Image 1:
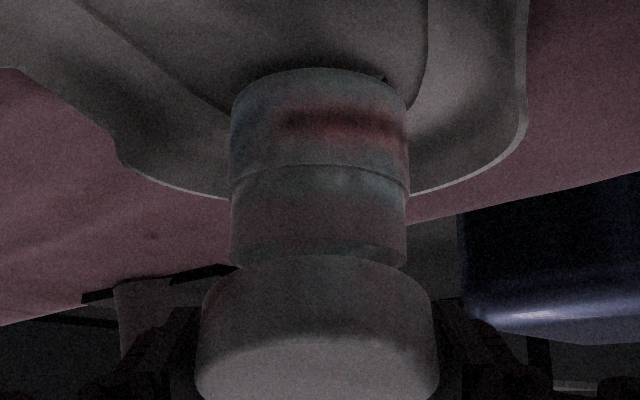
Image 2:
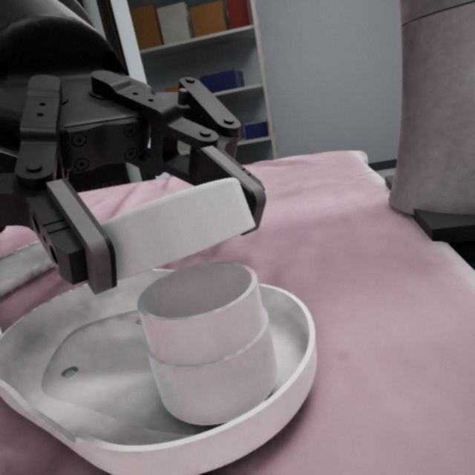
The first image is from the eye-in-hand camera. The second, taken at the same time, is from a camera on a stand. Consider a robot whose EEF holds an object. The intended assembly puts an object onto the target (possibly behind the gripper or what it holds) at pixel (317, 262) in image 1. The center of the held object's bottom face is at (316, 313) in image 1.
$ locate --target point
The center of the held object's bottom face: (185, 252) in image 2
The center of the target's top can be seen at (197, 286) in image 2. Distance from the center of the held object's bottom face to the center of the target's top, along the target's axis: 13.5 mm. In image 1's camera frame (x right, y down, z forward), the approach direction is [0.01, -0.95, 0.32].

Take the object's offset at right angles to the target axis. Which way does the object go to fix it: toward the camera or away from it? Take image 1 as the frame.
Away from the camera, 2.5 mm.

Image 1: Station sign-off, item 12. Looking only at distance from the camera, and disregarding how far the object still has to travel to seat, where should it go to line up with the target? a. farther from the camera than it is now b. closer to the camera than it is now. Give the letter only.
a

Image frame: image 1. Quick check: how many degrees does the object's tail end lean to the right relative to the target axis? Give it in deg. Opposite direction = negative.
1

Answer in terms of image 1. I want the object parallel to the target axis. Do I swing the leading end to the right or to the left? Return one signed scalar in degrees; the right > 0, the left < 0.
1

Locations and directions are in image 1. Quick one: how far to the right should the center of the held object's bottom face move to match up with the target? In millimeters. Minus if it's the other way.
0.1

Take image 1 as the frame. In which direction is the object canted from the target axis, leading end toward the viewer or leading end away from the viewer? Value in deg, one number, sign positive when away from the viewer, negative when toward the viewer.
18

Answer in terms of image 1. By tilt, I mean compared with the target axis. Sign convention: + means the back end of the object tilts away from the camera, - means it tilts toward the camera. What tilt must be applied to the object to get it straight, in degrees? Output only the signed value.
+18
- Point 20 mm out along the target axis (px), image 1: (317, 342)
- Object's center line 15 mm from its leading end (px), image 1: (316, 373)
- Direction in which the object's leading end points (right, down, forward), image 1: [-0.01, -0.80, 0.60]
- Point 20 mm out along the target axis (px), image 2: (185, 237)
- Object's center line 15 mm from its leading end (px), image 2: (170, 214)
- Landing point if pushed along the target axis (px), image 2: (193, 285)
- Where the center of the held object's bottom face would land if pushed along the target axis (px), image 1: (317, 260)

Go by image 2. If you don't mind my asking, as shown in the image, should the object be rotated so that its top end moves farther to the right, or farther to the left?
Its top end should move 7° farther to the right.

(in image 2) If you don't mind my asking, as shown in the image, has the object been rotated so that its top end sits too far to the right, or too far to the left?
Its top end sits 7° too far to the left.
